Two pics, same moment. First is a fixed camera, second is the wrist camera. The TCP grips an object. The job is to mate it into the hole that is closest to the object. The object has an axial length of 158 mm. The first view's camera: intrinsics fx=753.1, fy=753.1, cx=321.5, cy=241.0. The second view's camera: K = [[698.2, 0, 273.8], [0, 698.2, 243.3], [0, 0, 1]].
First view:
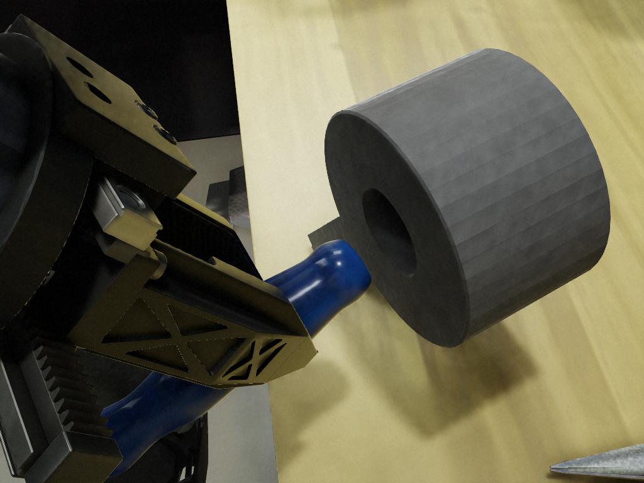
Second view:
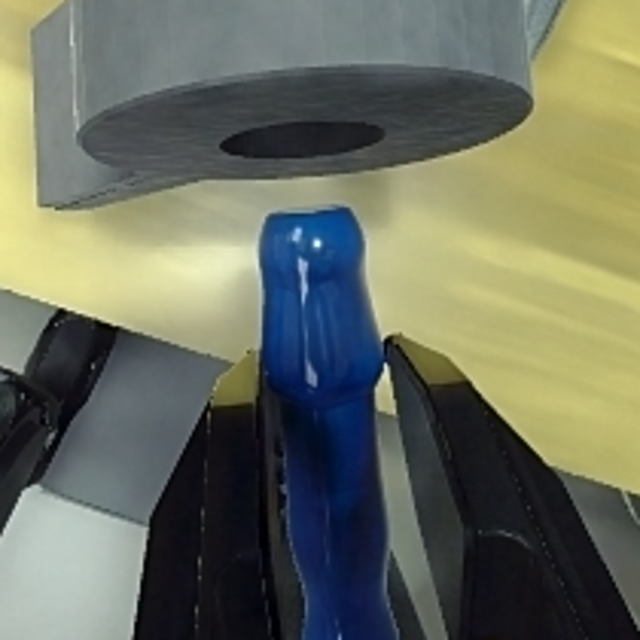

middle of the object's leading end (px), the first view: [357, 259]
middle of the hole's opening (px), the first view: [388, 232]
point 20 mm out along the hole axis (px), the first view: [327, 263]
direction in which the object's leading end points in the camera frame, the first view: [0.80, -0.58, 0.13]
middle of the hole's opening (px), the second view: [302, 142]
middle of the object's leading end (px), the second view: [307, 208]
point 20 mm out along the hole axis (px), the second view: [311, 261]
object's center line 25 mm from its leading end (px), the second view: [321, 349]
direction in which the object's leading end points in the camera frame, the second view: [-0.10, -0.99, -0.14]
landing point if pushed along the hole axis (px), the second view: [303, 147]
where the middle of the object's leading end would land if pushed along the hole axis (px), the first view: [389, 242]
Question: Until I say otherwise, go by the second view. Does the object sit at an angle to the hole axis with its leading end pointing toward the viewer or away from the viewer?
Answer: toward
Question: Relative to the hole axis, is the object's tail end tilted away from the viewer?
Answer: yes
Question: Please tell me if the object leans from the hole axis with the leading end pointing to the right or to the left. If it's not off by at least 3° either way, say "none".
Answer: none
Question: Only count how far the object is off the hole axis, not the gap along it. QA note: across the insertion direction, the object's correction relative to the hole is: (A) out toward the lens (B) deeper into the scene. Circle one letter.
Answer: A
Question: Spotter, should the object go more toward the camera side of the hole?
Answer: Yes
